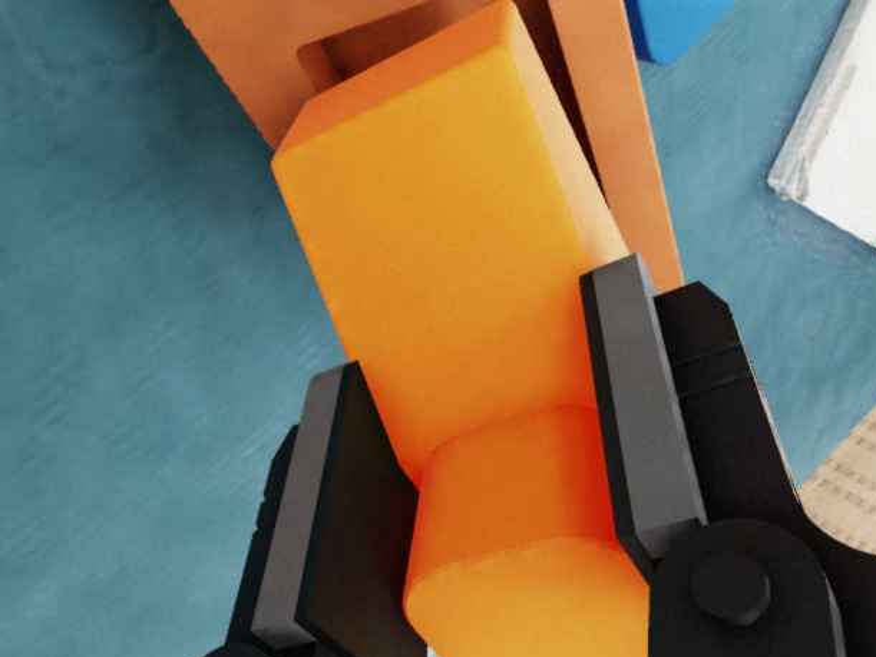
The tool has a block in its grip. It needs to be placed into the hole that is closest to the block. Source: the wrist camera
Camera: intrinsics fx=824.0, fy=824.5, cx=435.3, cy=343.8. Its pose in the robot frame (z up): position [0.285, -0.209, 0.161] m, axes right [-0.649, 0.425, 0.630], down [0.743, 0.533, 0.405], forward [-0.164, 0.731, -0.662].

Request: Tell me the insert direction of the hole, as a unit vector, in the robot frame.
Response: [-0.70, 0.00, -0.71]
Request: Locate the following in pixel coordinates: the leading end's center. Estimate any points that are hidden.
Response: (504, 241)
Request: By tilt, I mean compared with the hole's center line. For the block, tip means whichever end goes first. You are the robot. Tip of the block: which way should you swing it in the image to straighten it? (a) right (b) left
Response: b
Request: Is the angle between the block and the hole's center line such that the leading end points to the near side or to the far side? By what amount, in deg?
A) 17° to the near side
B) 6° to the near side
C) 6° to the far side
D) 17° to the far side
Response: D
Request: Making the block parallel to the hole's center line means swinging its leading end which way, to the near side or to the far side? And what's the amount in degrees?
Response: 17° to the near side
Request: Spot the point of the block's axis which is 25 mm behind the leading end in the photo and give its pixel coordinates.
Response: (496, 341)
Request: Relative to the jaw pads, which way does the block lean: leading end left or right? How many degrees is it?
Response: 1° right
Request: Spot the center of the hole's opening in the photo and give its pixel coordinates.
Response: (487, 184)
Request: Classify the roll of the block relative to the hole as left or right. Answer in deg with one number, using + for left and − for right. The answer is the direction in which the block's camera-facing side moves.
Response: +8
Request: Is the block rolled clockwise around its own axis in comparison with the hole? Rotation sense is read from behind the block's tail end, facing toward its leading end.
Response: No
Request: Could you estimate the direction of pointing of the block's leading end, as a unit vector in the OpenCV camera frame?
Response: [0.11, -0.61, 0.78]
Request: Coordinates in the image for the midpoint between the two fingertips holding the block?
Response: (501, 401)
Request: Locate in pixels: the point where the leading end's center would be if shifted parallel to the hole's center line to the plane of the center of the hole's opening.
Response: (500, 182)
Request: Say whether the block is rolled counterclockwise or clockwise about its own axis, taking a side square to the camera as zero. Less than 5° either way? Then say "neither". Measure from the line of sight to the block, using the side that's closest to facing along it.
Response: Counterclockwise
